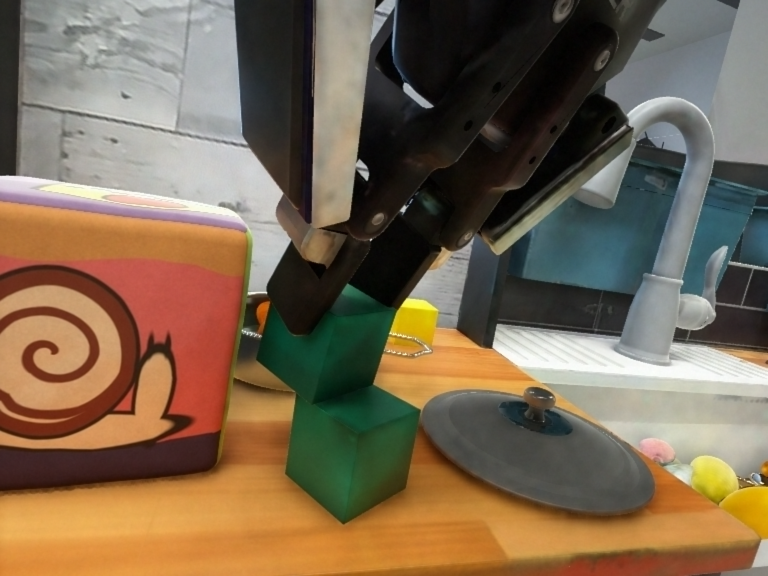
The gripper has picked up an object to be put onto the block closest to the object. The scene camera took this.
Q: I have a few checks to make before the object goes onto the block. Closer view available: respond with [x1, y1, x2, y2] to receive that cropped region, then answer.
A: [160, 220, 490, 550]
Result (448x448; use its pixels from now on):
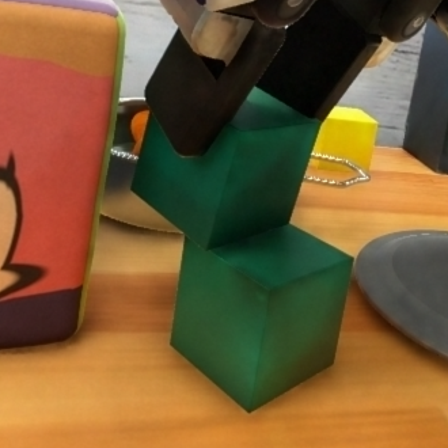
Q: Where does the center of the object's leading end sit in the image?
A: (211, 208)
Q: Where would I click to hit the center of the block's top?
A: (270, 245)
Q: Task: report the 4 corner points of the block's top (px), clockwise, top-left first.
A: (183, 233), (271, 212), (356, 256), (270, 289)
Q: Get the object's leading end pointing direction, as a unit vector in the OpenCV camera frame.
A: [-0.29, 0.92, 0.25]
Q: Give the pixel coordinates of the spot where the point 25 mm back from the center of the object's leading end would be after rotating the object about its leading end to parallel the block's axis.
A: (225, 112)
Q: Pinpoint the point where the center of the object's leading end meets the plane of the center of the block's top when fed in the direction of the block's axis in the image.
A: (209, 219)
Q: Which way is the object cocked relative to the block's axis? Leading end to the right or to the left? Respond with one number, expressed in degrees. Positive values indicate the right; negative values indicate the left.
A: -7
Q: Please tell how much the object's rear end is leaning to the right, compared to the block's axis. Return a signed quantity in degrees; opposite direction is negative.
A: +7
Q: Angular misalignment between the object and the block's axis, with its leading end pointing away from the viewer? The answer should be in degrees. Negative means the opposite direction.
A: +6
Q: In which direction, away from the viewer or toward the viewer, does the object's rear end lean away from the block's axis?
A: toward
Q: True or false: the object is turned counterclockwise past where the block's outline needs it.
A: True
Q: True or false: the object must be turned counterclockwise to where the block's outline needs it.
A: False
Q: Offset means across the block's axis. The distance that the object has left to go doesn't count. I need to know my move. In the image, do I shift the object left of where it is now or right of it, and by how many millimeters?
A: Right of it, 16 mm
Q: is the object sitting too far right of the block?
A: no
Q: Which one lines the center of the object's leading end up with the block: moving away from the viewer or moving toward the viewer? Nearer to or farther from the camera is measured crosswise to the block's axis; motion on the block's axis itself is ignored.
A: toward
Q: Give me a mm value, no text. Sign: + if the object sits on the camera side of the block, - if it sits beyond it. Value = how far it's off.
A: -10
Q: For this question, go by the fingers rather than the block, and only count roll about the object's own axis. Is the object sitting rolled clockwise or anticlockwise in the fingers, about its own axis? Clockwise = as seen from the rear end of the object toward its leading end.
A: anticlockwise
